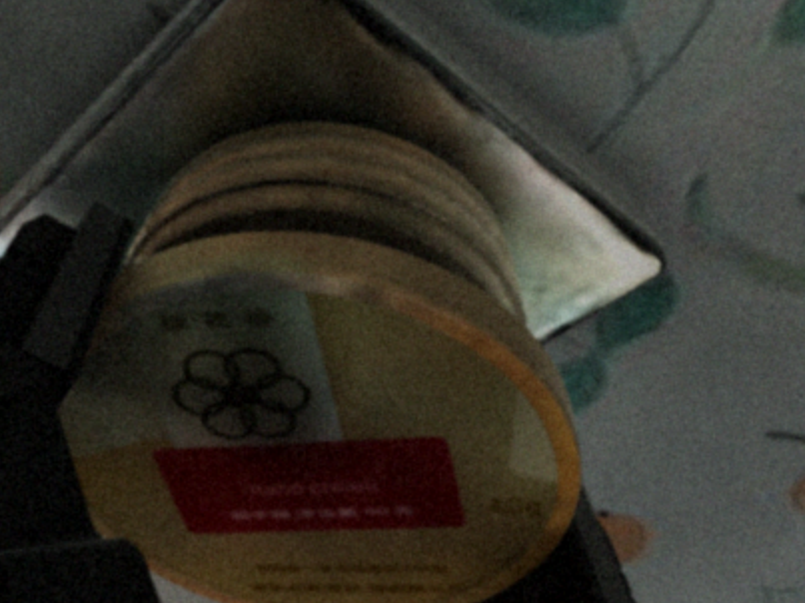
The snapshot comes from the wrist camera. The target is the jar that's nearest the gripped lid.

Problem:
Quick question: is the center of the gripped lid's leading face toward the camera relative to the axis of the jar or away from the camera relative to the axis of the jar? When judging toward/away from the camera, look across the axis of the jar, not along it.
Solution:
Toward

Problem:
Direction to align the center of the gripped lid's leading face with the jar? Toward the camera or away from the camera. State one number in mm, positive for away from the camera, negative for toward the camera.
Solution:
12

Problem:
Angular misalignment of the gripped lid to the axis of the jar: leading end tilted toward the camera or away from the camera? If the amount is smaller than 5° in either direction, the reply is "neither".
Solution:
neither

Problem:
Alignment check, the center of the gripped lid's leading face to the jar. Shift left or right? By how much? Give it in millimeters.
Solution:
0 mm

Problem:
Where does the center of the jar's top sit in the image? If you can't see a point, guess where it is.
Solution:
x=312, y=370

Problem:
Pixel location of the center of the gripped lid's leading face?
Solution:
x=307, y=428

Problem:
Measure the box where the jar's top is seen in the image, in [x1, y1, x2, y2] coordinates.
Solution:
[109, 210, 523, 498]

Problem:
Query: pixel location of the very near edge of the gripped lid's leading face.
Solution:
x=332, y=233

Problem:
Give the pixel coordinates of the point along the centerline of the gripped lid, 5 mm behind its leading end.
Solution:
x=303, y=459

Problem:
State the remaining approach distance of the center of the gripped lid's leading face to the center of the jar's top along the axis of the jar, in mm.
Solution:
21 mm

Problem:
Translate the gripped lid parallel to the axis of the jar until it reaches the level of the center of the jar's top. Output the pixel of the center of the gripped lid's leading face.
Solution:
x=320, y=319
